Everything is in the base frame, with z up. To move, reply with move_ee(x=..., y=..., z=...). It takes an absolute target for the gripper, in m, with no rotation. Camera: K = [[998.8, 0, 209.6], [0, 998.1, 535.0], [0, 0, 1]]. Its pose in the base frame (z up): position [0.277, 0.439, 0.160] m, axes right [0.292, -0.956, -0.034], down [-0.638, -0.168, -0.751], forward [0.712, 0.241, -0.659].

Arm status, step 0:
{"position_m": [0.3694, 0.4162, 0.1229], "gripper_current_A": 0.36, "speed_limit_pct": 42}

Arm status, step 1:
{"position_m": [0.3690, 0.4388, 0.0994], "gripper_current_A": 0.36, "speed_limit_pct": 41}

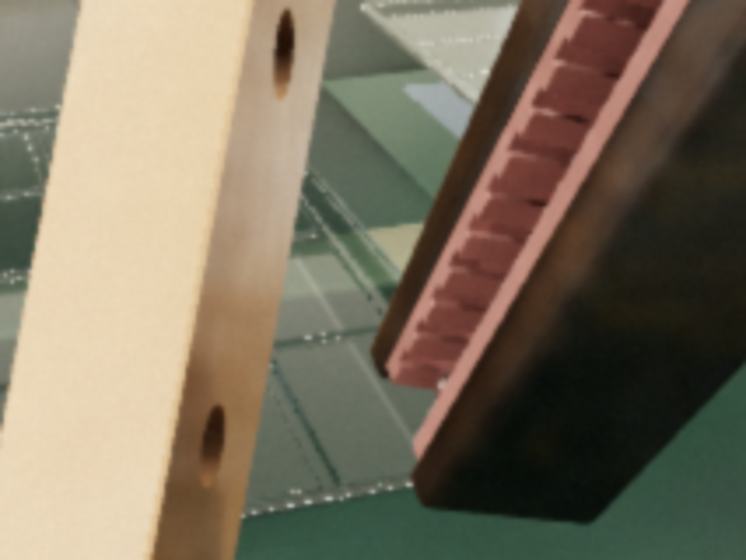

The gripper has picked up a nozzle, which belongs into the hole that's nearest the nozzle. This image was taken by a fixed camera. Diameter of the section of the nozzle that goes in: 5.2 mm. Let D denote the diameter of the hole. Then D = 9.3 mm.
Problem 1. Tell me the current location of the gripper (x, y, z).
[0.3690, 0.4388, 0.0994]
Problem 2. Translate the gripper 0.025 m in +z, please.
move_ee(x=0.3690, y=0.4388, z=0.1244)
